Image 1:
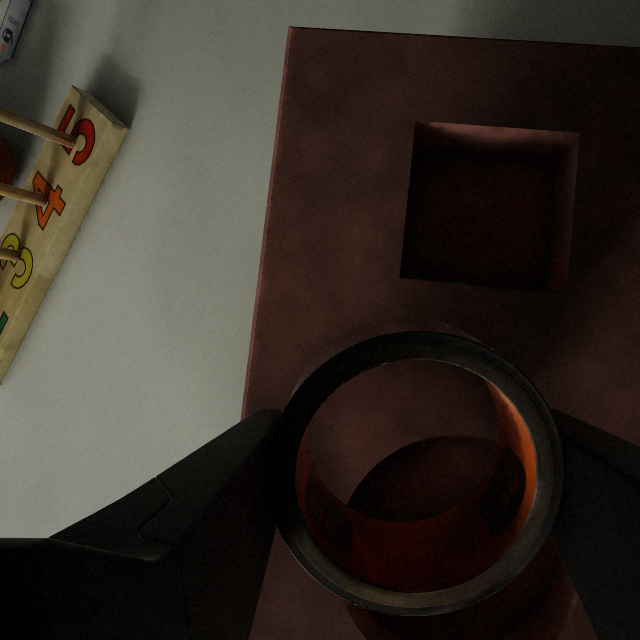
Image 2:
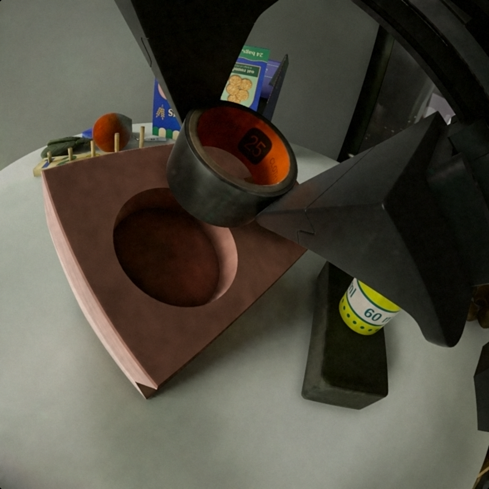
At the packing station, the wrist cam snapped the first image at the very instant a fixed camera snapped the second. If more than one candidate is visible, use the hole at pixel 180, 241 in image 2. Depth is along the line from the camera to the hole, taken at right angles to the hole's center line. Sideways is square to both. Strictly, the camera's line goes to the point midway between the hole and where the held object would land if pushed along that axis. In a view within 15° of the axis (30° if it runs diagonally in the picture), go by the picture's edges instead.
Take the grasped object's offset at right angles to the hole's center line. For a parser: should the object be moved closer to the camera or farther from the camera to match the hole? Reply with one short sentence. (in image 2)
It should be moved closer to the camera.
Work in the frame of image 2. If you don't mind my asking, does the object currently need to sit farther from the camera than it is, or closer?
closer
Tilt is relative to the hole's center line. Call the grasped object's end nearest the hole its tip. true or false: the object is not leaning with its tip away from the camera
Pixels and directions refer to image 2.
false
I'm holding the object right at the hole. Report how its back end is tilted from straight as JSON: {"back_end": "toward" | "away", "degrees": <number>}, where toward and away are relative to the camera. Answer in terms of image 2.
{"back_end": "toward", "degrees": 11}
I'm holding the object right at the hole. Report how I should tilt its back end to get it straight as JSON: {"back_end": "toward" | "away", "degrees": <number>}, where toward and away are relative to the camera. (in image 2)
{"back_end": "away", "degrees": 11}
